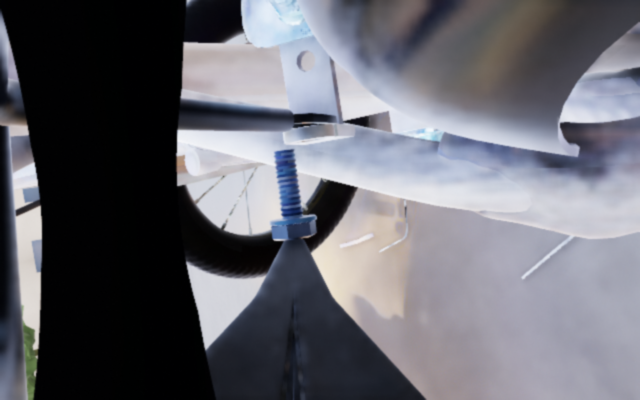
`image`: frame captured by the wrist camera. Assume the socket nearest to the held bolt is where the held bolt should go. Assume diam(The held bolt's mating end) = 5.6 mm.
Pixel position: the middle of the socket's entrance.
[310, 140]
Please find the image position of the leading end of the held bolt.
[283, 150]
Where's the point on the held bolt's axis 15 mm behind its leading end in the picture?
[291, 210]
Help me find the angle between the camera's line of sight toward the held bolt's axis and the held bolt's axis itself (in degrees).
87
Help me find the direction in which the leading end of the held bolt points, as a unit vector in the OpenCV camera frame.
[-0.13, -0.99, -0.04]
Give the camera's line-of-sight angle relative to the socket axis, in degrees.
86
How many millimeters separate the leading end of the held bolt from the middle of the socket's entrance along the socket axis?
1.0 mm
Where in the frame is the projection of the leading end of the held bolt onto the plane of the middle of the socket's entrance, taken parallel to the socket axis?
[283, 146]
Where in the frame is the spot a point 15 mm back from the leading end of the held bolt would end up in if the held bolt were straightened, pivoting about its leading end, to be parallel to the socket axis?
[292, 210]
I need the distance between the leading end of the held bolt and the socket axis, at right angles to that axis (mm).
11.8
